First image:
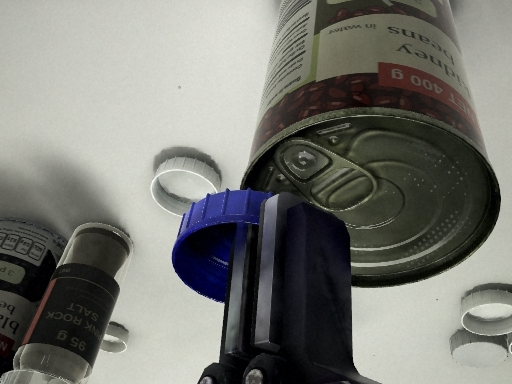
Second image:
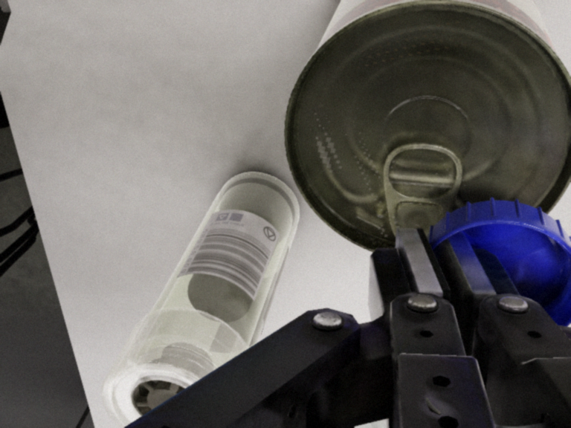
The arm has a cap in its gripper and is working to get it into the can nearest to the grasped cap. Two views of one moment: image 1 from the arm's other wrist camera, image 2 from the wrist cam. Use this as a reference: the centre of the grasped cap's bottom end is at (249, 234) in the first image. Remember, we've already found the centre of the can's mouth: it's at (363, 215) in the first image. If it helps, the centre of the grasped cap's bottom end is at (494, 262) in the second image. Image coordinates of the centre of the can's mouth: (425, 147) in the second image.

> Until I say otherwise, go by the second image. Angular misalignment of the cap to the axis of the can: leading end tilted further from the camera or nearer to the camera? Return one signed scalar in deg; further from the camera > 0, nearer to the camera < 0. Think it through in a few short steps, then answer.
Leading end at (494, 262)
10 mm back along its center line: (496, 285)
If it were straight, that would be at (497, 287)
The difference has a component of 1.2 px nearer to the camera
At about 3.18 px/mm, that's 1.2 / 3.18 = 0.4 mm
Its rear end leans asin(0.4 / 10) = 2° that way, so its leading end points further from the camera
Answer: 2

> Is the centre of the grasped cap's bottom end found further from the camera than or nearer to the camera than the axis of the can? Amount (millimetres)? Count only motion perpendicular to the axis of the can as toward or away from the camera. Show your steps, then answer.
The second image: leading end at (494, 262), can at (425, 147)
The first image: leading end at (249, 234), can at (363, 215)
Let g be the gap along the axis, d the offset away from the second image's camera, and s the offset to the right in the second image
s ≈ 16.4 mm
In the second image it looks 28.8 mm out along the axis: 0.46 g + 0.89 d - 0.09 s = 28.8
In the first image it looks 5.2 mm out along the axis: 0.74 g - 0.44 d + 0.5 s = 5.2
Solving: g = 12.4 mm, d = 27.6 mm
Answer: 27.6 mm further

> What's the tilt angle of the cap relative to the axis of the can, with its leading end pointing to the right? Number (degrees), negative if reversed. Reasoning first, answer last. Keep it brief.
Leading end at (494, 262)
10 mm back along its center line: (496, 285)
If it were straight, that would be at (497, 287)
The difference has a component of 0.2 px to the left
At about 4.28 px/mm, that's 0.2 / 4.28 = 0.0 mm
Its rear end leans asin(0.0 / 10) = 0° that way
Answer: 0

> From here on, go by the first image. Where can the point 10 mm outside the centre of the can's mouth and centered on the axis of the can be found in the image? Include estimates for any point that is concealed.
(364, 241)

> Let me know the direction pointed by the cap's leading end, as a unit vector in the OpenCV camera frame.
[0.09, -0.73, 0.68]

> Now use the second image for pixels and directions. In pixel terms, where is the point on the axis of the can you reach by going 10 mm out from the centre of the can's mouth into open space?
(424, 166)

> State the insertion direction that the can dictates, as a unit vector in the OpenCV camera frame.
[0.21, -0.54, 0.81]

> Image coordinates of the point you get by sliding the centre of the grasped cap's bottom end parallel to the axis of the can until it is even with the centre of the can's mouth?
(492, 235)

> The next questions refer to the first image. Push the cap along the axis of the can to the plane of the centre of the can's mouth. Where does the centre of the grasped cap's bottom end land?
(254, 202)

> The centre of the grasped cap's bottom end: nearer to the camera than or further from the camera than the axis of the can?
nearer

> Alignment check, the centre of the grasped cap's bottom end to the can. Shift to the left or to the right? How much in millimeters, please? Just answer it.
32.3 mm right

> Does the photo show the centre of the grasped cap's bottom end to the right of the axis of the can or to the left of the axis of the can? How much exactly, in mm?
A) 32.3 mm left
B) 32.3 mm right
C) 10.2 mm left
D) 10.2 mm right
A
